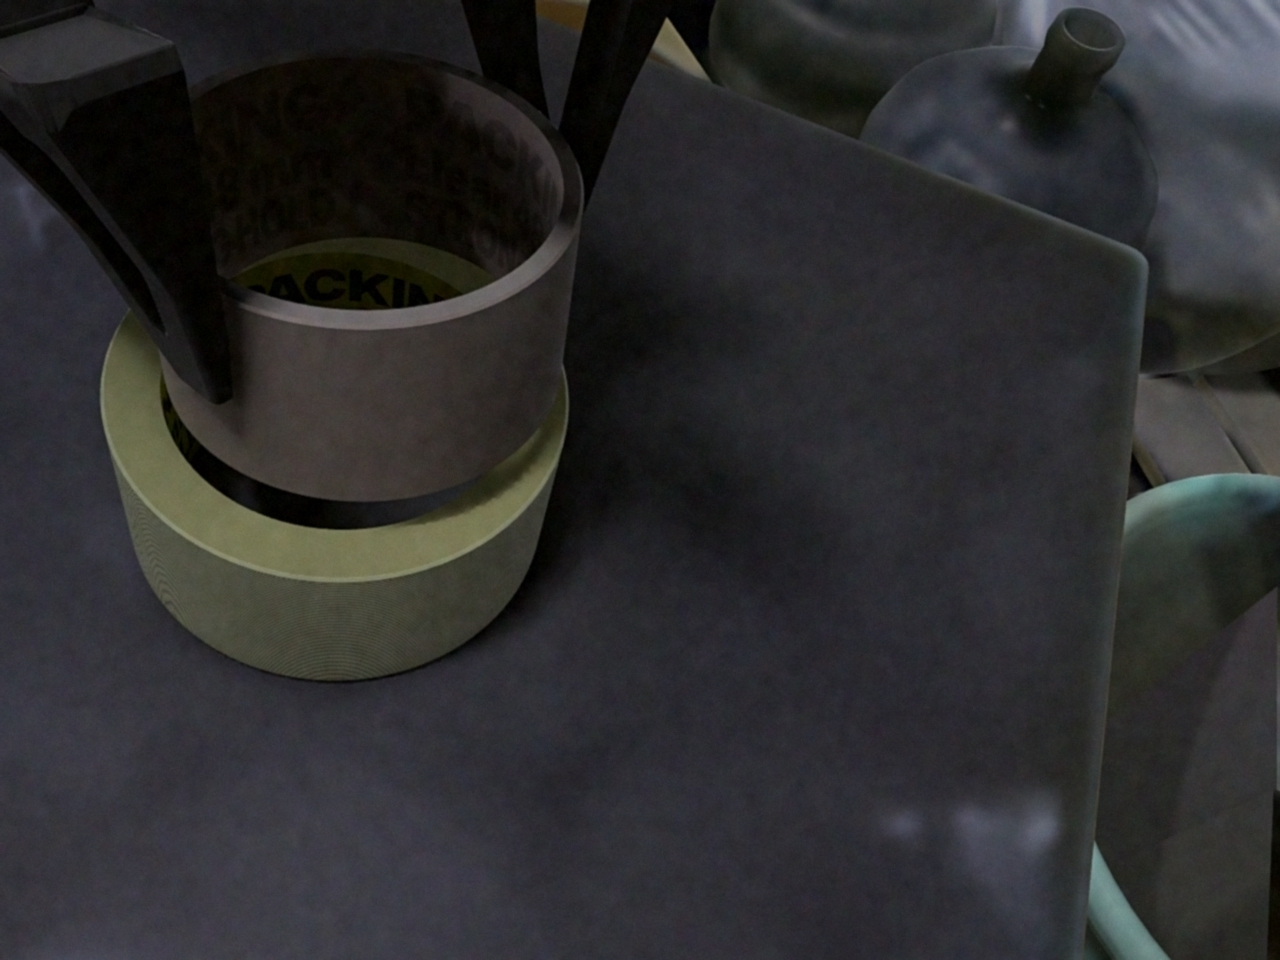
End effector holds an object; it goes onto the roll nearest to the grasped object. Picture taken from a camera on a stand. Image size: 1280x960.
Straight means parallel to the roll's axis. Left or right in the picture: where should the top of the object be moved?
Right
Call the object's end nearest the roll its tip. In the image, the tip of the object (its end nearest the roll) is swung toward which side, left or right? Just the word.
right
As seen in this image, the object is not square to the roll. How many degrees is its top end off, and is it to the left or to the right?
3 degrees, to the left
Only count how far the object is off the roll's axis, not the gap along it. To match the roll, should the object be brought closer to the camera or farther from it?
Closer
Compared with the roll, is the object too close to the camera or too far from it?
Too far
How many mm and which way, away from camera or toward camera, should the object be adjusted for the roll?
3 mm toward the camera.
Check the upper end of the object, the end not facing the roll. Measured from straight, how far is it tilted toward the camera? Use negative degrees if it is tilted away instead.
-6°
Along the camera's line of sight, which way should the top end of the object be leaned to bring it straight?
Toward the camera
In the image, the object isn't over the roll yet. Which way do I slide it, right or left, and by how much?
Left, 5 mm
